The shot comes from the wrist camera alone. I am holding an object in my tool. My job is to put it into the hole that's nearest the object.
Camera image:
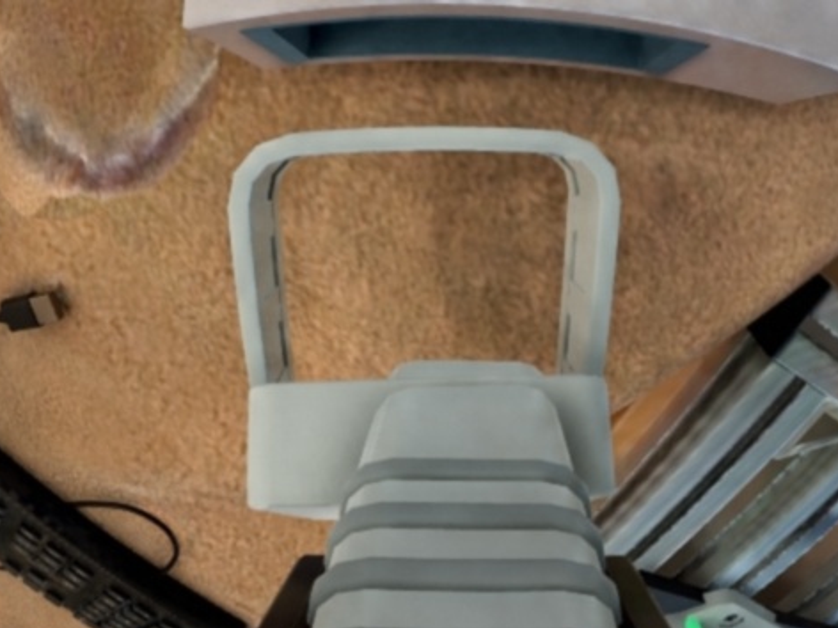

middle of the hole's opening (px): (474, 37)
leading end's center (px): (424, 128)
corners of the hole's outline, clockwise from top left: (270, 29), (678, 41), (641, 69), (308, 58)
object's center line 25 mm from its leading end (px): (424, 245)
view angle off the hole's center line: 73°
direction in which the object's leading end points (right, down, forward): [0.02, -0.88, -0.48]
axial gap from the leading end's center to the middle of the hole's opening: 20.3 mm
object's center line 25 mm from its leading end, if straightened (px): (420, 247)
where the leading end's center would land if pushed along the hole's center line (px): (428, 36)
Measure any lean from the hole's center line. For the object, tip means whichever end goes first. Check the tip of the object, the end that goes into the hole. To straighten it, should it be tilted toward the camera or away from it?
Away from it
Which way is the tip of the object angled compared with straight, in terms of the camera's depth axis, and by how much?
Toward the camera, 6°
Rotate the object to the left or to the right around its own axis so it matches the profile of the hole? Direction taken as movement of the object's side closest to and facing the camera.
left
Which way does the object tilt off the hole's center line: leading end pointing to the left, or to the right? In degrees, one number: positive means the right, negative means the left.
-1
